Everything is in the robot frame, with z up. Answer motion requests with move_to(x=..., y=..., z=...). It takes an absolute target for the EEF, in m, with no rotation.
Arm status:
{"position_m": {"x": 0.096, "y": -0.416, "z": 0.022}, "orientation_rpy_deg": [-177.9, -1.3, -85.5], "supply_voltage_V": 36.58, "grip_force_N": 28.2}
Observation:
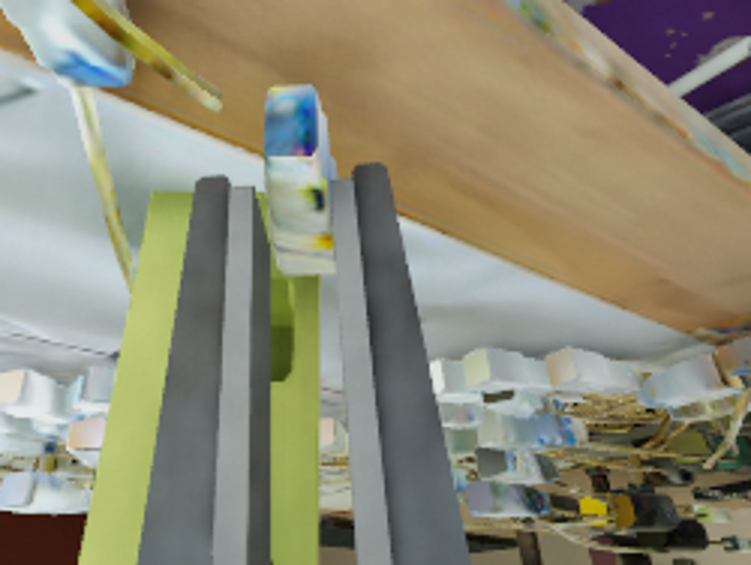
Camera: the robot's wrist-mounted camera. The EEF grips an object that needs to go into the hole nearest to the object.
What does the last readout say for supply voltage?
36.58 V
